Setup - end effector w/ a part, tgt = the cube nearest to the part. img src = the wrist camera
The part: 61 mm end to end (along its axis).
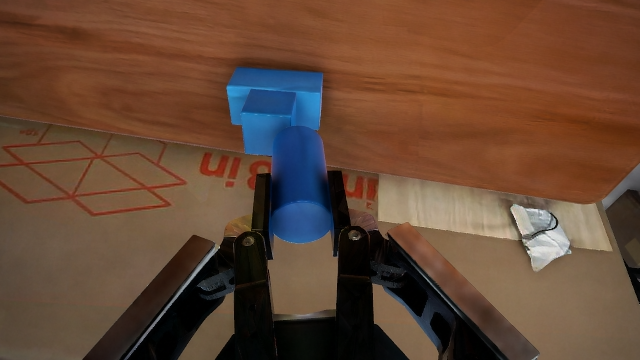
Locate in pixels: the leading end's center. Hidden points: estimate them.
[297, 146]
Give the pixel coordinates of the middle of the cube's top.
[266, 136]
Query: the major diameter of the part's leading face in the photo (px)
51 px
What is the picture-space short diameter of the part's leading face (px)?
41 px
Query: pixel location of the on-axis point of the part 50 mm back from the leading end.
[300, 206]
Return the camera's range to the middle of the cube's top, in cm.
21.5 cm
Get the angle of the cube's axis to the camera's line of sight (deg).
37.0°
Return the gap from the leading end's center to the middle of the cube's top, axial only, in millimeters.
4.0 mm
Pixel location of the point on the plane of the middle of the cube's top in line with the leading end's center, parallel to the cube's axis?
[298, 142]
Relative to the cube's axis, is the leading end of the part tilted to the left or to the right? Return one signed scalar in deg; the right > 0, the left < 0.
-7.0
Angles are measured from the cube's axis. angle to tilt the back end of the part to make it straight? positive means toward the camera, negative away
-2.7°
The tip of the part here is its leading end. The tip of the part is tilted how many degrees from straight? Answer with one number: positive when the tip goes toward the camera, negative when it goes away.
-2.7°
